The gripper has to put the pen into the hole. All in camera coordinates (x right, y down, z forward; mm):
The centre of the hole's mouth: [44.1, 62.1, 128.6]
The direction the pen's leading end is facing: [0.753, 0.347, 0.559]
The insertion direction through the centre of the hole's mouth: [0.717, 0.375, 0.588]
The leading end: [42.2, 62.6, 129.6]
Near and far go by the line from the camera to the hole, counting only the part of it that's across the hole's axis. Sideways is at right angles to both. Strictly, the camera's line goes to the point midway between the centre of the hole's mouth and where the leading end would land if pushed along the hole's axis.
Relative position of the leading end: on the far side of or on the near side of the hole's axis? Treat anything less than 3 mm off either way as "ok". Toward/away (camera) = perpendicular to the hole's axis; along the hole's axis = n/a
ok
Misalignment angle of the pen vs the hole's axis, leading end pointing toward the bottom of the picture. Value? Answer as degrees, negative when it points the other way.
-1
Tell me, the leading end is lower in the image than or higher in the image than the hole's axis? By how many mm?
0 mm
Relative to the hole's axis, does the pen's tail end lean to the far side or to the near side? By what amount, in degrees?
far side, 3°
